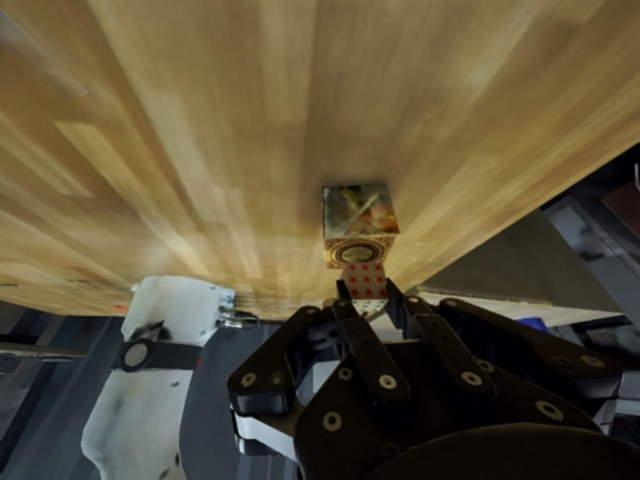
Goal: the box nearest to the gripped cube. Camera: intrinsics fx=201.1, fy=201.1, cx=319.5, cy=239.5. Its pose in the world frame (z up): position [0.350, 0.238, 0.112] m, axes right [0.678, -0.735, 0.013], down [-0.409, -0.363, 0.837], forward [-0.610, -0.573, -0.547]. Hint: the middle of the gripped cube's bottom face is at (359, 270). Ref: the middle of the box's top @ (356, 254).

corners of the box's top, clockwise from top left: (322, 237), (398, 234), (383, 267), (325, 270)
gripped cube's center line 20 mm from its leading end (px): (363, 293)
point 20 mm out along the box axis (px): (359, 275)
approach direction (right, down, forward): [-0.01, -0.84, 0.55]
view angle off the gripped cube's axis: 64.3°
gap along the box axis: 15.2 mm
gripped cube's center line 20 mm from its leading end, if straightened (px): (362, 293)

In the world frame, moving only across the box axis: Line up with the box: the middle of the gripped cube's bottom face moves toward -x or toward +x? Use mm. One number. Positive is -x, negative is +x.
+0.6

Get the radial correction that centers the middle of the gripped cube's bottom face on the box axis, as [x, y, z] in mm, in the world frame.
[-0.6, 0.4, 0.0]

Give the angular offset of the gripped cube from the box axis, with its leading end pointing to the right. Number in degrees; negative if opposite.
-0.8

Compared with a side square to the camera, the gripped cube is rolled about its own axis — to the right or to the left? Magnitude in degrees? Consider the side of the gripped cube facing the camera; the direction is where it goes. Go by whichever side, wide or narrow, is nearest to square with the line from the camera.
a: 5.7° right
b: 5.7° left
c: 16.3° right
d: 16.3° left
c

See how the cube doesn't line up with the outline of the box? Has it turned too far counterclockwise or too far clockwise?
clockwise

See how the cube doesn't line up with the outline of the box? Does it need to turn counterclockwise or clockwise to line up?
counterclockwise

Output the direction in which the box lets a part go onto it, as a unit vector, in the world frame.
[0.00, 0.00, -1.00]

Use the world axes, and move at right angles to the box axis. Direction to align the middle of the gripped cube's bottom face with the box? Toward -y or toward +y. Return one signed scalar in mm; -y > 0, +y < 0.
-0.4

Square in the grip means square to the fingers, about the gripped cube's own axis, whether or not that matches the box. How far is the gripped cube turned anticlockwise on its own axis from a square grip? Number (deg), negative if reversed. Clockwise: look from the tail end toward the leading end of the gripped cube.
-6.8
